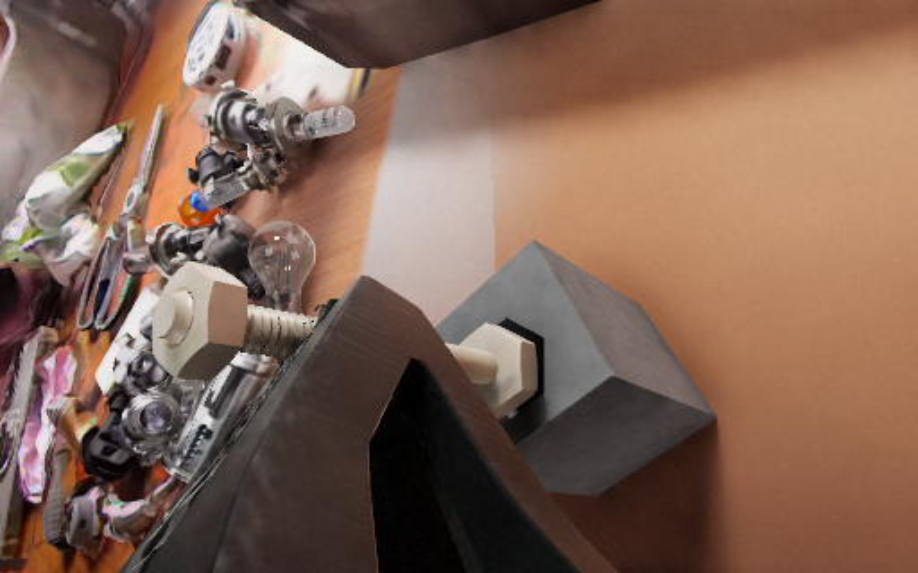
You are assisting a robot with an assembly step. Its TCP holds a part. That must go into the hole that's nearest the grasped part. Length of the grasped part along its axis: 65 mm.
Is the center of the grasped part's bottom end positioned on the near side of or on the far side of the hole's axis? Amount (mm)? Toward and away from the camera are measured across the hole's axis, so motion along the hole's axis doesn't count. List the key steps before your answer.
Leading end at (504, 371), hole at (505, 368)
Gap along the axis ≈ 3.7 mm
Pushed straight in, it lands at (515, 374)
Its miss has a component of 11.4 px to the near side
Scale that way ≈ 4.05 px/mm
Offset = 11.4 / 4.05 = 2.8 mm
Final answer: 2.8 mm to the near side

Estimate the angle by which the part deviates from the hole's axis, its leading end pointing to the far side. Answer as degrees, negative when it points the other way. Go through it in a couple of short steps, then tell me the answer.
If it were straight, the part would be seen about 39° from end-on
It's seen about 34° from end-on
Its tail end leans 39 - 34 = 5° to the near side, so its leading end points to the far side
Final answer: 5

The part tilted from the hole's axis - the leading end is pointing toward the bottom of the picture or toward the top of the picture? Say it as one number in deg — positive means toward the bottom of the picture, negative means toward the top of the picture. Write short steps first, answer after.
Leading end at (504, 371)
50 mm back along its center line: (285, 335)
If it were straight, that would be at (275, 298)
The difference has a component of 31.5 px toward the bottom of the picture
At about 7.86 px/mm, that's 31.5 / 7.86 = 4.0 mm
Its tail end leans asin(4.0 / 50) = 5° that way, so its leading end points toward the top of the picture
Final answer: -5

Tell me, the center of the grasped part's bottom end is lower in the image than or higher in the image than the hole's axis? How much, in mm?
0.5 mm lower
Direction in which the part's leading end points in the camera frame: [0.61, 0.20, 0.77]
